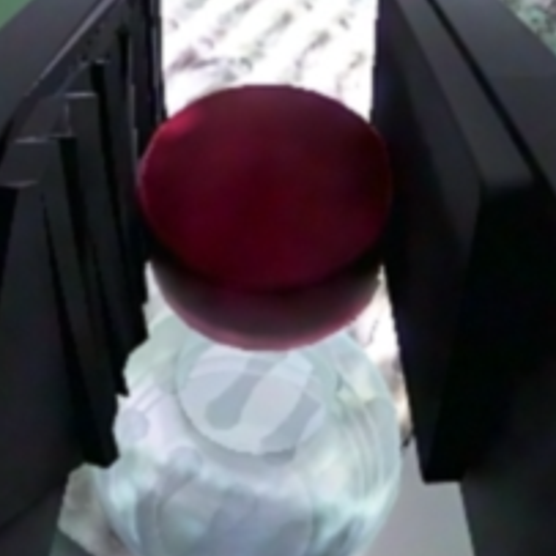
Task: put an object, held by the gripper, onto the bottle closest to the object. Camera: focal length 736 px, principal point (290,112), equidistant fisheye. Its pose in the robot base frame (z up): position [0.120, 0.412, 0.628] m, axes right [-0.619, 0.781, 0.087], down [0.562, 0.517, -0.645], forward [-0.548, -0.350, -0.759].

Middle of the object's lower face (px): (266,249)
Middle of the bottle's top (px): (256,376)
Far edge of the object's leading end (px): (278,159)
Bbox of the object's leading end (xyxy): [151, 159, 382, 355]
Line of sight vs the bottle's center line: 20°
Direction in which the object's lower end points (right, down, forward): [-0.02, 0.67, 0.74]
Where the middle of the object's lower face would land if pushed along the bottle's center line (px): (255,339)

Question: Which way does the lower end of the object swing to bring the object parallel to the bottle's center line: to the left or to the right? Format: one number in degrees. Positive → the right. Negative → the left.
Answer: -4

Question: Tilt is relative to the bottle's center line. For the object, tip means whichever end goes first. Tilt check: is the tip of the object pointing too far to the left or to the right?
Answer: right

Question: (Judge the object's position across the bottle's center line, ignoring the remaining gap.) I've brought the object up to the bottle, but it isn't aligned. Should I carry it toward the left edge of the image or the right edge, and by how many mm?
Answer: The right edge, 0.8 mm

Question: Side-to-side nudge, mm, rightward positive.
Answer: 0.8 mm

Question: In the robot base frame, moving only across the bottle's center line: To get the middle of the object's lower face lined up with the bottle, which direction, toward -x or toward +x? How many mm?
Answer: 4.1 mm +x

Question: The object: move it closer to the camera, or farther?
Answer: Closer

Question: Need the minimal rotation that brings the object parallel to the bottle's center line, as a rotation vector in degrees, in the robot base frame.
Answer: [-4, -1, 0]

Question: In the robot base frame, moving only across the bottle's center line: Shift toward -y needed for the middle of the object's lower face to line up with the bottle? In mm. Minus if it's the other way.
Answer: -3.7

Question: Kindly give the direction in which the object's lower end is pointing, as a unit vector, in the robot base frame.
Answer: [-0.02, 0.07, -1.00]
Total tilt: 4°
